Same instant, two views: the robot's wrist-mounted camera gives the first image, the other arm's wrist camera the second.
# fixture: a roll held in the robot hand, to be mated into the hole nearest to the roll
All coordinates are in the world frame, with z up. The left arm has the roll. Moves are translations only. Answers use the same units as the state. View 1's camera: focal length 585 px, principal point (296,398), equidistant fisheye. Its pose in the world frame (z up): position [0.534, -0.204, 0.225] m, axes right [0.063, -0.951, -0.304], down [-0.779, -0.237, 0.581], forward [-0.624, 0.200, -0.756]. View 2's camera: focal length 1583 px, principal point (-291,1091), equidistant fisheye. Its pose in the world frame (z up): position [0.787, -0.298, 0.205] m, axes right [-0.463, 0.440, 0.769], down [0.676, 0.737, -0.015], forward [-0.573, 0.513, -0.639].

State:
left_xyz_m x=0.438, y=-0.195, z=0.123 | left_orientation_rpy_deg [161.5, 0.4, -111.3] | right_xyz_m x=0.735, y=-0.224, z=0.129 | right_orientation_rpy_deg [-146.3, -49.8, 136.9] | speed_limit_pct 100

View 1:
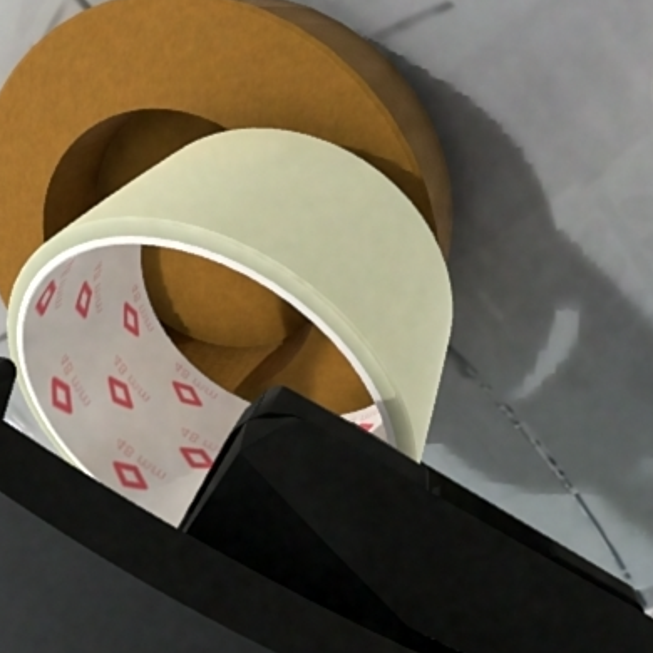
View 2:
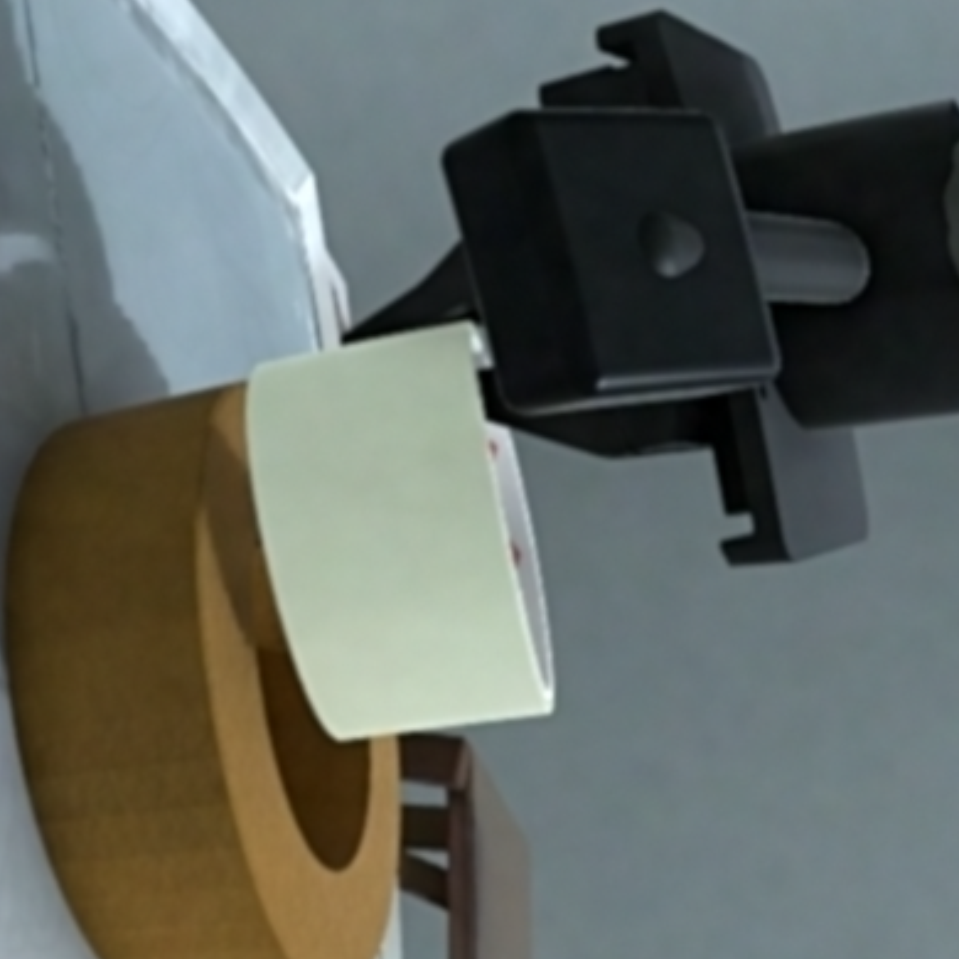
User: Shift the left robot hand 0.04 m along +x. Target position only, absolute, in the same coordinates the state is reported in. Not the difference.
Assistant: x=0.478, y=-0.195, z=0.123
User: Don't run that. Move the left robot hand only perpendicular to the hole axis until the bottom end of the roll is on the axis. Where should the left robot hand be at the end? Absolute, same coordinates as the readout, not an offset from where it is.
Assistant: x=0.437, y=-0.160, z=0.123
